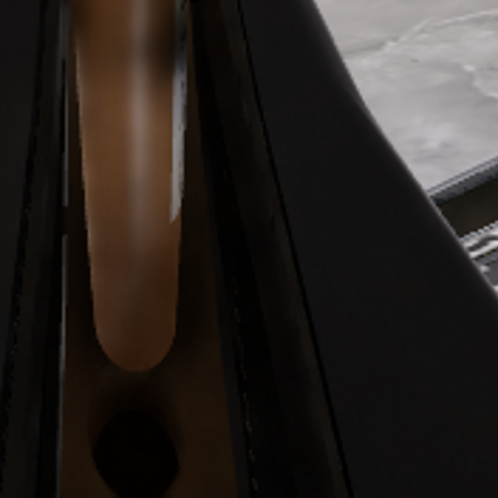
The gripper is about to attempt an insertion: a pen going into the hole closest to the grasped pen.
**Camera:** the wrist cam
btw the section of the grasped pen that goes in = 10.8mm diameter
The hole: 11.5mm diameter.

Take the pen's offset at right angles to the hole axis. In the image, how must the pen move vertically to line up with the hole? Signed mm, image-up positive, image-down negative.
-7.2 mm

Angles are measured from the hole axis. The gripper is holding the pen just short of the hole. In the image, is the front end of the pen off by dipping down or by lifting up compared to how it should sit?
down

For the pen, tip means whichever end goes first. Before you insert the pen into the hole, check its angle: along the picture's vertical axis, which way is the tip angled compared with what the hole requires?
Down

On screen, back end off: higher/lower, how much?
Higher, 12.3°
